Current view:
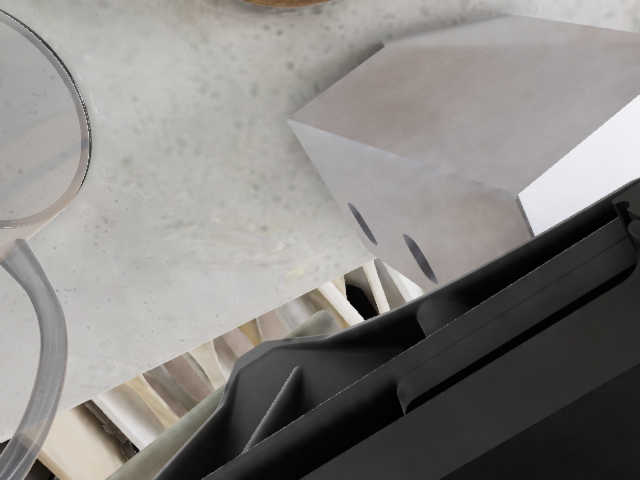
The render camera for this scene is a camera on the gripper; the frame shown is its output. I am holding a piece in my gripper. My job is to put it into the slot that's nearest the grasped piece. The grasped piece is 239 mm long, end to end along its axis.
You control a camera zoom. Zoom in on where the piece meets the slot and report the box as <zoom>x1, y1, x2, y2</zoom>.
<zoom>270, 170, 490, 390</zoom>
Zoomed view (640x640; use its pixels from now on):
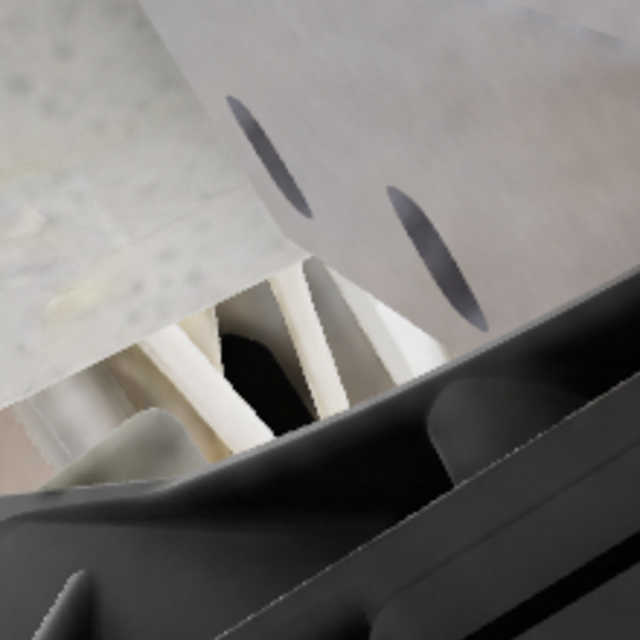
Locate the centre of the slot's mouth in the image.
(437, 260)
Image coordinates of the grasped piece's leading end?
(202, 457)
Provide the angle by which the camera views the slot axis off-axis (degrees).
75
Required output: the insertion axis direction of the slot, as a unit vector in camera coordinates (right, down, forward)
[0.78, -0.61, 0.14]
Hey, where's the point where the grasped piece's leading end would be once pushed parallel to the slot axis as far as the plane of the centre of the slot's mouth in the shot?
(452, 252)
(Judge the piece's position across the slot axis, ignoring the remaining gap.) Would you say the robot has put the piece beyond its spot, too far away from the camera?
No
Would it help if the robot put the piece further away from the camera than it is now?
Yes
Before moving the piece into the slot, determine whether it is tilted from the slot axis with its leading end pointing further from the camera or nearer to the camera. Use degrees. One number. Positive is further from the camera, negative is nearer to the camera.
1
